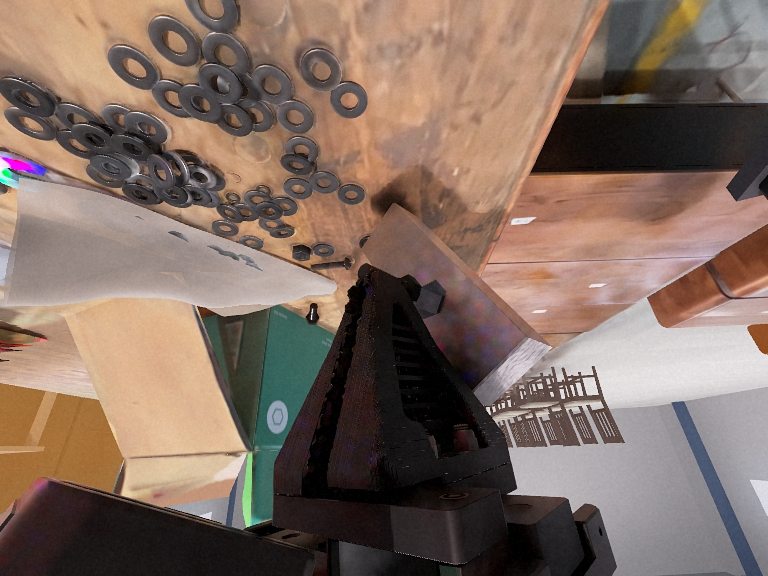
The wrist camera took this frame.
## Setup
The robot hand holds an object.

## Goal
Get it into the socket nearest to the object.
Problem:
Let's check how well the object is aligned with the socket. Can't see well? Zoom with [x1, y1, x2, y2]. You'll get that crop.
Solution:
[340, 240, 470, 370]
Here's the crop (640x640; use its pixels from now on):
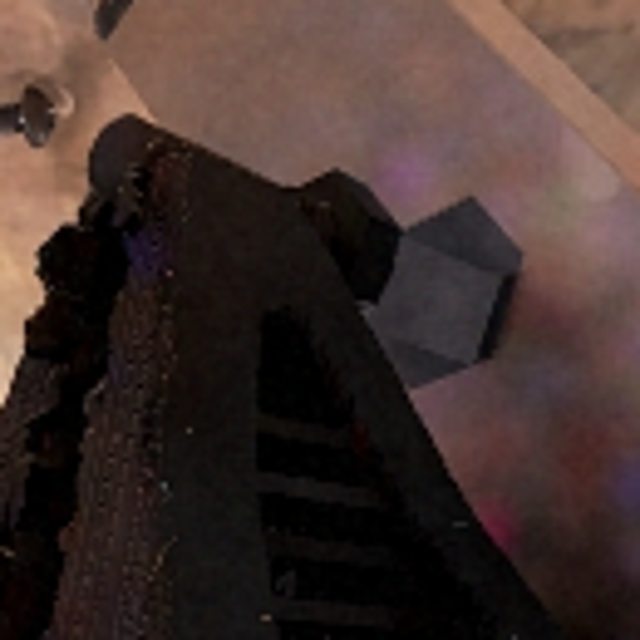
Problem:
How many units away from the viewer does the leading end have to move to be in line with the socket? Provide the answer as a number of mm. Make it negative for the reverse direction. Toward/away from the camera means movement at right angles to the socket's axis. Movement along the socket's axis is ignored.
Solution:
-2
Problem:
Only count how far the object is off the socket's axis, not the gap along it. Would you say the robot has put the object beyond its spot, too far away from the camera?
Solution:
Yes
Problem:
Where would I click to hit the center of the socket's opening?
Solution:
(441, 292)
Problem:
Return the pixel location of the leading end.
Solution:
(347, 260)
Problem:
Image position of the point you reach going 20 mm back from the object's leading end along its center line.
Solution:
(197, 192)
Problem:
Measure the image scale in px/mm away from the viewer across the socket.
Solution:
7.5
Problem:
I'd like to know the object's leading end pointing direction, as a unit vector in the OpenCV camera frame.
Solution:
[0.71, 0.31, 0.63]
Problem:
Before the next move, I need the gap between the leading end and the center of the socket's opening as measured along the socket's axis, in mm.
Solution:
12
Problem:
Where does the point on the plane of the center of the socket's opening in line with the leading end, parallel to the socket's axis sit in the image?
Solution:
(425, 291)
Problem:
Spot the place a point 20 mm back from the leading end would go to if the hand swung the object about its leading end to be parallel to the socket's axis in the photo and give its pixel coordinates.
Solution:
(194, 200)
